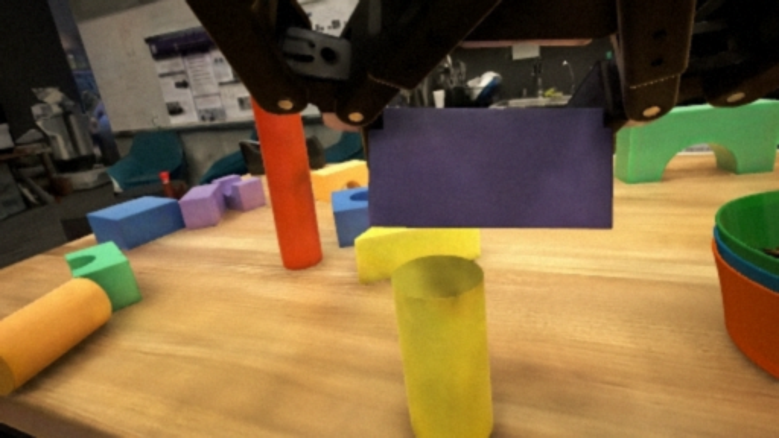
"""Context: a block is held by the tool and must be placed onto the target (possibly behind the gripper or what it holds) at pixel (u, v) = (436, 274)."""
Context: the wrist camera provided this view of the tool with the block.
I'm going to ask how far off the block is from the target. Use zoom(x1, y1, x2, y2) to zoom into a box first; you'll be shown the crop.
zoom(300, 20, 690, 410)
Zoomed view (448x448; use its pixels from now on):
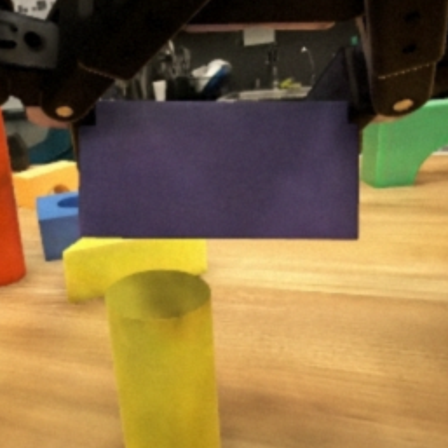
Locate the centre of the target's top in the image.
[157, 291]
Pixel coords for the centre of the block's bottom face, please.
[194, 238]
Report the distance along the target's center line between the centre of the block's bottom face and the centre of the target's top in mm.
18.8 mm
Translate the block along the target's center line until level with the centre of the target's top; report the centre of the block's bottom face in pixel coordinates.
[197, 286]
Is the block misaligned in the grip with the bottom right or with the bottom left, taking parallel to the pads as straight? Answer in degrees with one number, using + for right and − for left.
-1
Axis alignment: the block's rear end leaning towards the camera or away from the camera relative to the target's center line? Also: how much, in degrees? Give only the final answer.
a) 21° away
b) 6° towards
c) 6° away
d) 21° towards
a
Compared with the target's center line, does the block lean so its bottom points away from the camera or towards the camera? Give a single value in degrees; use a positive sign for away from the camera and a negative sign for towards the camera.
-21
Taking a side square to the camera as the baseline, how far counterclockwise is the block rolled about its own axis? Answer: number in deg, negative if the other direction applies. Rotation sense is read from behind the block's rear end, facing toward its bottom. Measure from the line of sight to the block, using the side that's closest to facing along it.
10
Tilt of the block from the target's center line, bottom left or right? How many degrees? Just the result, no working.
left, 5°
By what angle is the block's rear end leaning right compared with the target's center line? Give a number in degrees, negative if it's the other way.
5
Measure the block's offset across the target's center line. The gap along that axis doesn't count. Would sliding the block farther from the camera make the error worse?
Yes
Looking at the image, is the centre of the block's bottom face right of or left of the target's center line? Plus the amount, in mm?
right, 14.6 mm
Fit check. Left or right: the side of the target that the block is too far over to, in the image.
Right
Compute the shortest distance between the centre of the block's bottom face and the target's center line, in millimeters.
14.7 mm
